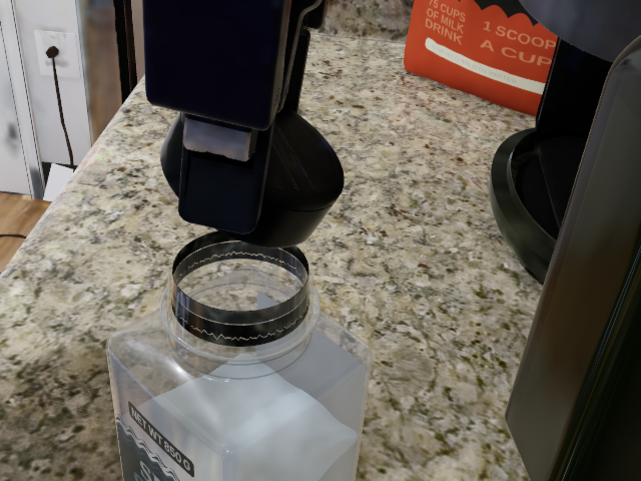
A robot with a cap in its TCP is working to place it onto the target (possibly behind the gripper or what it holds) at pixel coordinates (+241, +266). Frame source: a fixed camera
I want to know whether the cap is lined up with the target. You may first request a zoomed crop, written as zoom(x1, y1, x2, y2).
zoom(120, 70, 430, 380)
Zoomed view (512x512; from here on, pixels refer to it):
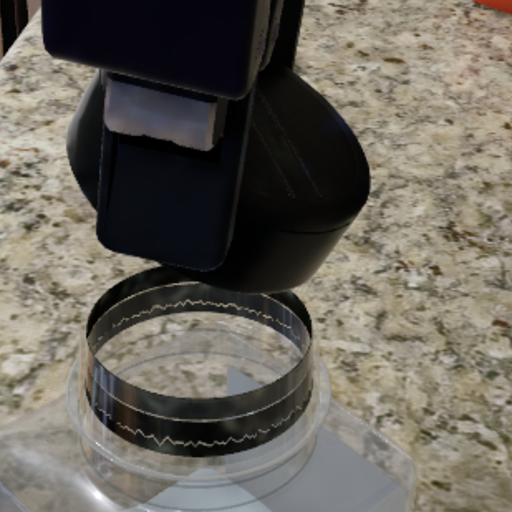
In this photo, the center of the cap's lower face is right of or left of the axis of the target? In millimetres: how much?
Left, 0.4 mm
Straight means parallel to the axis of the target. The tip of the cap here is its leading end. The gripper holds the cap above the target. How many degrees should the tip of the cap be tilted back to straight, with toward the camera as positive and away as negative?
+6°
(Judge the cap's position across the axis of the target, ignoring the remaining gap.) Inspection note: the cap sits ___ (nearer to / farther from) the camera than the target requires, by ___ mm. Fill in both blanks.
Farther from, 2.3 mm
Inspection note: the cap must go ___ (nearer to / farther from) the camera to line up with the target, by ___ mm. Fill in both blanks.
Nearer to, 2.3 mm
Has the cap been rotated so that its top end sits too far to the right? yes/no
yes
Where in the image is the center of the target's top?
(200, 325)
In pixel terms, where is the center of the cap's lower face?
(199, 190)
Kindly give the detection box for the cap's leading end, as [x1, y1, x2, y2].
[64, 95, 323, 296]
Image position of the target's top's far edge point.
(201, 257)
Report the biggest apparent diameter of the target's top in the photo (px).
240 px
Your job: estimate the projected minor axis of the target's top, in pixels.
145 px
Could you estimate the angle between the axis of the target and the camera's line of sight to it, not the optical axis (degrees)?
53°
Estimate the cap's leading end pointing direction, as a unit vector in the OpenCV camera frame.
[-0.50, 0.68, 0.54]
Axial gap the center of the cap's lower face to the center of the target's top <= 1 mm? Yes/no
No
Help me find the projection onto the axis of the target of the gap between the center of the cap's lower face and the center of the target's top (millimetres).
30.6 mm
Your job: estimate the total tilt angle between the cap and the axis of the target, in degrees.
26°
